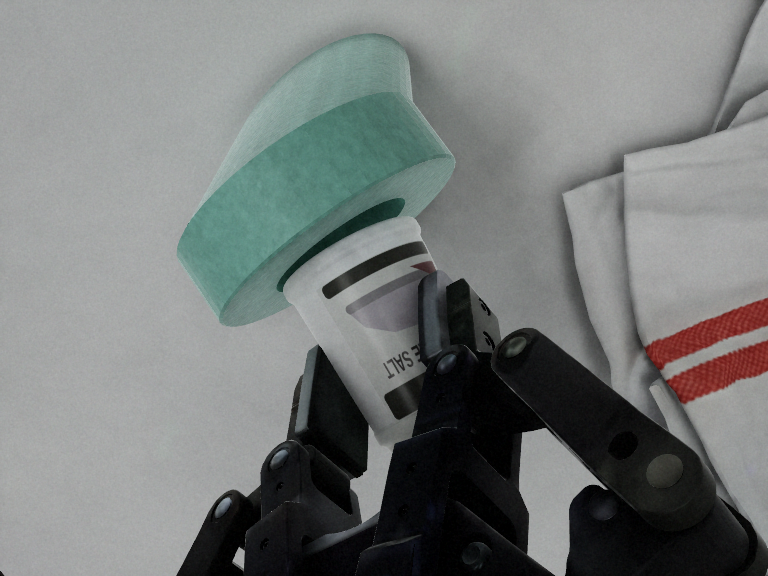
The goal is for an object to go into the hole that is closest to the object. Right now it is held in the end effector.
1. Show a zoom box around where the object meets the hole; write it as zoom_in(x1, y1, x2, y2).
zoom_in(180, 130, 460, 410)
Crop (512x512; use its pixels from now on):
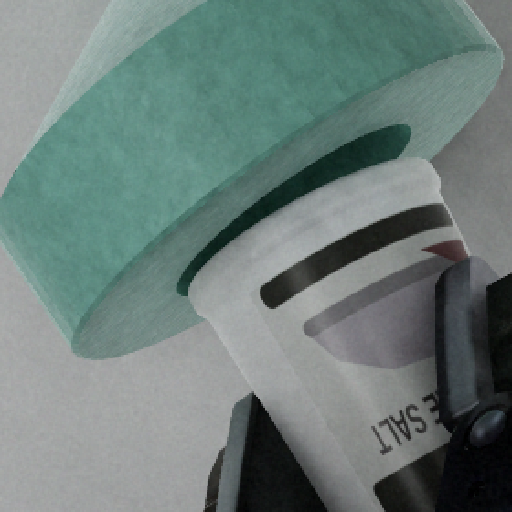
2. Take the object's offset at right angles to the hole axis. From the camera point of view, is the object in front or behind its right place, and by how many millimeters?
Behind, 3.2 mm
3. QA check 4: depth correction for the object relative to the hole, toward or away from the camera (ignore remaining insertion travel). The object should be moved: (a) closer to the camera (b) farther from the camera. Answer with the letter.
a
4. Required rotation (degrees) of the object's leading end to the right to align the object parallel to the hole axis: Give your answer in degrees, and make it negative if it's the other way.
-6
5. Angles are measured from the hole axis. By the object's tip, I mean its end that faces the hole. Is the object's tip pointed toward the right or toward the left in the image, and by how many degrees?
Toward the right, 6°
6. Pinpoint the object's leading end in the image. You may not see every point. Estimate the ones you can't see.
[308, 226]
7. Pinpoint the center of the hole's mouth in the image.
[296, 212]
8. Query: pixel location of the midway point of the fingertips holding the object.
[392, 370]
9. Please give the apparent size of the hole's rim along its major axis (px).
286 px
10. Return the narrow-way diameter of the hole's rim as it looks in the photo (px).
58 px
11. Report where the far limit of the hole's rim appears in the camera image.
[311, 233]
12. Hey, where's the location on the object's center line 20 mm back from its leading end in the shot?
[368, 336]
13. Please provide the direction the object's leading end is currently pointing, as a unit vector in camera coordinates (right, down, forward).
[-0.48, -0.87, 0.14]
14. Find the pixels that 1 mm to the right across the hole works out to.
6.4
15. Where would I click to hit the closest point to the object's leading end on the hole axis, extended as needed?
[304, 224]
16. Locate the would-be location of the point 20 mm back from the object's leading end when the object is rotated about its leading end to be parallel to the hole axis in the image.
[380, 328]
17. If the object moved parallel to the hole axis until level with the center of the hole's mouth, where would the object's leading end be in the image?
[300, 214]
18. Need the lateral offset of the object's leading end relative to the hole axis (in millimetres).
3.2 mm
